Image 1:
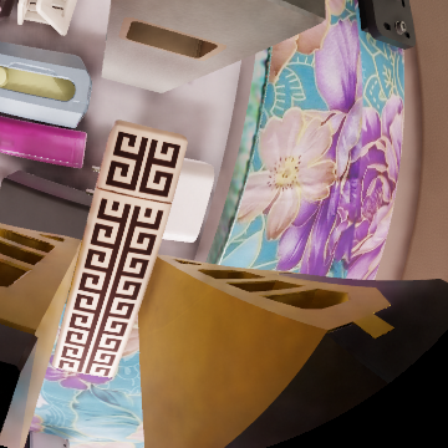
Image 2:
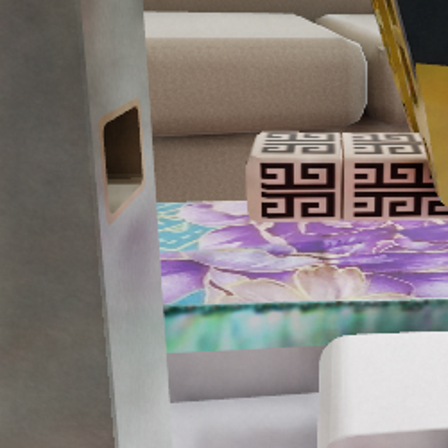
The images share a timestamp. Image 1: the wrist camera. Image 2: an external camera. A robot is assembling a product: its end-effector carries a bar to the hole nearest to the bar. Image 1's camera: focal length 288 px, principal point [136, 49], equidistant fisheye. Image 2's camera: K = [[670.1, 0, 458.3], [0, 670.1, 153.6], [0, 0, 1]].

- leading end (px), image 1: [150, 127]
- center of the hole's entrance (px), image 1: [169, 41]
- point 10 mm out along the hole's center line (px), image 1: [160, 80]
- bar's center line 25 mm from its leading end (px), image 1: [125, 220]
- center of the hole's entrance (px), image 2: [124, 156]
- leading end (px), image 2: [251, 174]
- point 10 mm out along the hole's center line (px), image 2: [184, 156]
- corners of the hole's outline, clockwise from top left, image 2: [102, 125], [137, 104], [143, 182], [109, 216]
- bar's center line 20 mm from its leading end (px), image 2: [359, 174]
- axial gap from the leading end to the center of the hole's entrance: 21.3 mm
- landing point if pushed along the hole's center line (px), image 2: [127, 176]
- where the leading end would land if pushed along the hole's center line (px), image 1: [168, 46]

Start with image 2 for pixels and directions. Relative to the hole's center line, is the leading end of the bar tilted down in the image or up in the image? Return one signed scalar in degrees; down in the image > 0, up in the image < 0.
-0.5

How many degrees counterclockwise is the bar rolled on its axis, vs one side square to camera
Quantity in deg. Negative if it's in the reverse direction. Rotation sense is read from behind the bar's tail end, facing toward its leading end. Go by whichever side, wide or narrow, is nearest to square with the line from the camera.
17.8

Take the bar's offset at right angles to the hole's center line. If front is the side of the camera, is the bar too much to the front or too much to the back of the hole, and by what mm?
Too much to the back, 1.7 mm.
